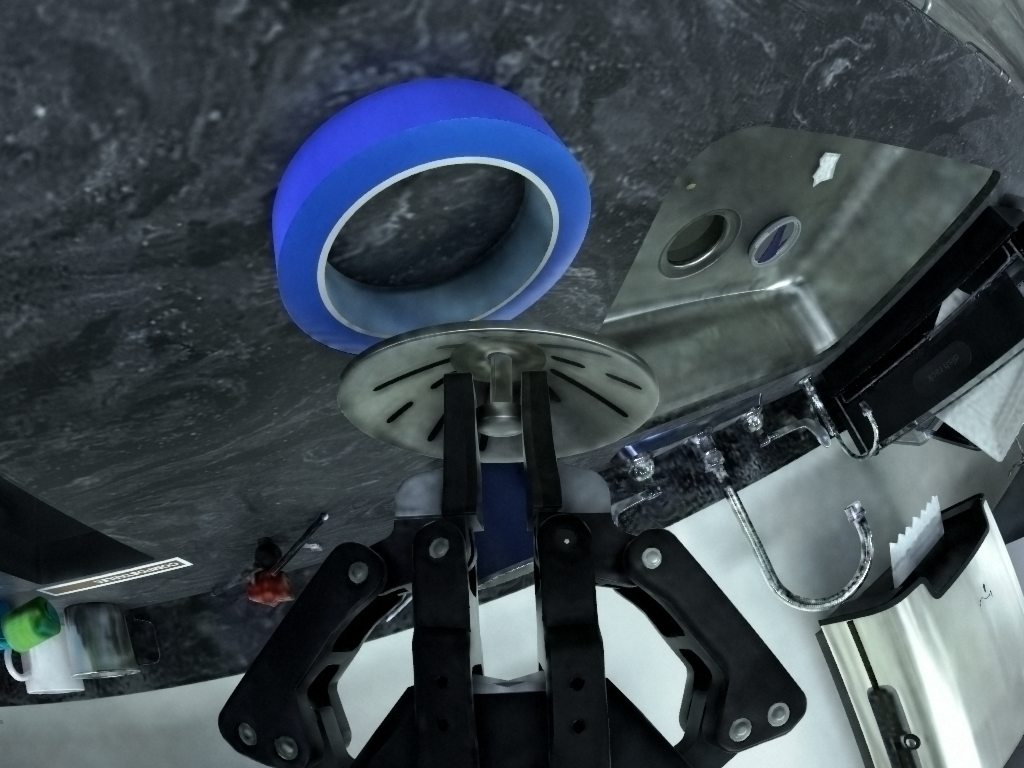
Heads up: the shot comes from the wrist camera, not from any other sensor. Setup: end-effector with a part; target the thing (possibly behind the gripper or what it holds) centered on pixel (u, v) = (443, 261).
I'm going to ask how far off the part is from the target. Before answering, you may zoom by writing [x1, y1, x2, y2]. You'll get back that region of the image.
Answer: [170, 20, 650, 500]
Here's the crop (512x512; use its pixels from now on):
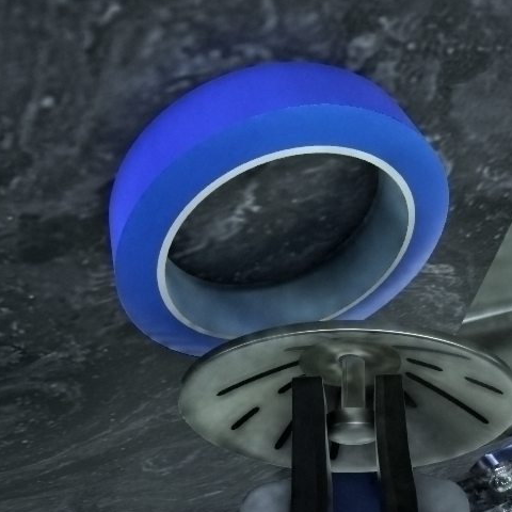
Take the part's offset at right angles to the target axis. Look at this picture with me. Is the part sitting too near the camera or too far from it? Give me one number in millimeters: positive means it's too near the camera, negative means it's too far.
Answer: -0.8 mm
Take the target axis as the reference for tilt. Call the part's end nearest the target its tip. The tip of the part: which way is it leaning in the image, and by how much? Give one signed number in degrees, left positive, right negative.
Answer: -21°
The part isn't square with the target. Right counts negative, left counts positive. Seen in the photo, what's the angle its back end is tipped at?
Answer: 21°
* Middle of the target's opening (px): (291, 257)
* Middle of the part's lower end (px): (349, 358)
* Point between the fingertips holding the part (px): (348, 393)
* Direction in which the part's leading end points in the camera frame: [-0.02, -0.90, 0.44]
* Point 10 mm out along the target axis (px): (302, 281)
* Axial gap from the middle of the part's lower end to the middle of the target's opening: 0.0387 m
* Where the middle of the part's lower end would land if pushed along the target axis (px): (303, 254)
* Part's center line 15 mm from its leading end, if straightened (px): (370, 406)
